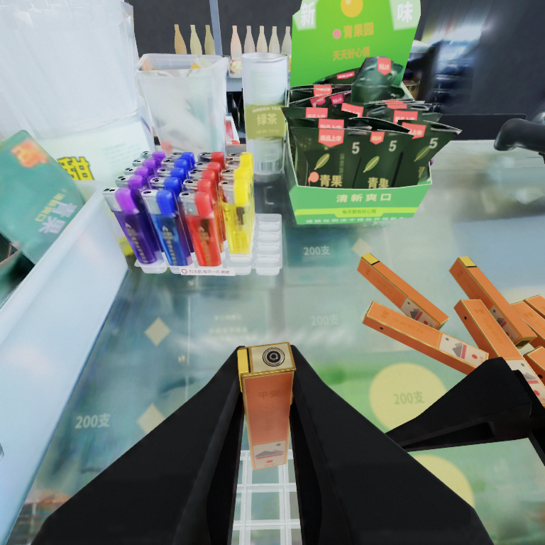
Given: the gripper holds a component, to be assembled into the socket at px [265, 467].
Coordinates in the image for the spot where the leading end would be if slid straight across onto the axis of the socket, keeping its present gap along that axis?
(265, 466)
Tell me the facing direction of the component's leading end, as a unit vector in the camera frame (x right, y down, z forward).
[0.00, 0.79, 0.61]
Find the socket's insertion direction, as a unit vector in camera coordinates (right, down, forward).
[-0.01, 0.69, 0.72]
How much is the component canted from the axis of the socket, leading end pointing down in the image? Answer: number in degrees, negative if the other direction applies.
8.7
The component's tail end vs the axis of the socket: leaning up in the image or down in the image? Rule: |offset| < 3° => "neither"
Up
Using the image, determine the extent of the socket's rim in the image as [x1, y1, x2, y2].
[246, 451, 284, 484]
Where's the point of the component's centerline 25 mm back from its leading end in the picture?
(267, 433)
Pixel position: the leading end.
(268, 454)
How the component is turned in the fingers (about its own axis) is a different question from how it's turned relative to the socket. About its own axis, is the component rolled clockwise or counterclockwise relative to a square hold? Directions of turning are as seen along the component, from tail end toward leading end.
Counterclockwise
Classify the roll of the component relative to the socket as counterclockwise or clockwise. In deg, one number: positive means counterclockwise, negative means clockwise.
6.5
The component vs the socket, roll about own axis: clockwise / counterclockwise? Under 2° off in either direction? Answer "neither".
Counterclockwise
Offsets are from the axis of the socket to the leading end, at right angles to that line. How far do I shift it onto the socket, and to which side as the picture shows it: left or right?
1.5 mm to the left
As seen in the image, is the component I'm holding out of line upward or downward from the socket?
upward
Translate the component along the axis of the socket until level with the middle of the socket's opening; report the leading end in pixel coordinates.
(268, 456)
